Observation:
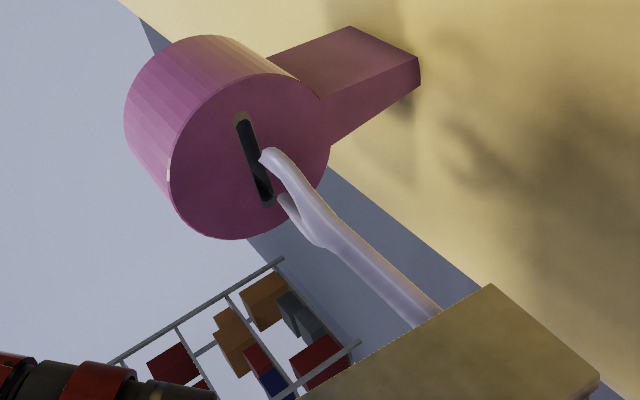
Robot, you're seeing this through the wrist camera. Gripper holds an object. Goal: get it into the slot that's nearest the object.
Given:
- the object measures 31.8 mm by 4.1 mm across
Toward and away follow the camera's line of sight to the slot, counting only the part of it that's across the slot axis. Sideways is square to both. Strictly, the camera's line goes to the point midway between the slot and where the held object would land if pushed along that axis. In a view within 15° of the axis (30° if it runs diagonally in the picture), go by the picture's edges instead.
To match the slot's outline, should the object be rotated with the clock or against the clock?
with

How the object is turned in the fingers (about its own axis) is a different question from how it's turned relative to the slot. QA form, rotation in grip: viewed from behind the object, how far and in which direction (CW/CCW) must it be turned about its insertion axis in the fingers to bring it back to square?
2° CW

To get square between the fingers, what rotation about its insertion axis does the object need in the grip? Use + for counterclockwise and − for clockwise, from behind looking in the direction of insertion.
-2°

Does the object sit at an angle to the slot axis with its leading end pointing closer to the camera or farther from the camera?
farther

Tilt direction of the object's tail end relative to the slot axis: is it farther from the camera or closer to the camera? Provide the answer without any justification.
closer

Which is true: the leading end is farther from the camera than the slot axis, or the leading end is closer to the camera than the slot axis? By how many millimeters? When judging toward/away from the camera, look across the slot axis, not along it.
closer, 4.4 mm
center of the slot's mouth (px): (256, 162)
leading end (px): (271, 175)
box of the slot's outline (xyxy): [236, 119, 273, 201]
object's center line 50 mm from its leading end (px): (363, 261)
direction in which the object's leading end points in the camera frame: [-0.49, -0.43, 0.76]

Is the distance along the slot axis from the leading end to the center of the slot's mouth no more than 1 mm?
no
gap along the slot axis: 14.6 mm
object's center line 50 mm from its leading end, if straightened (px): (372, 268)
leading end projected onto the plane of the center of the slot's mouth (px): (248, 154)
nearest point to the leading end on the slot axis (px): (278, 183)
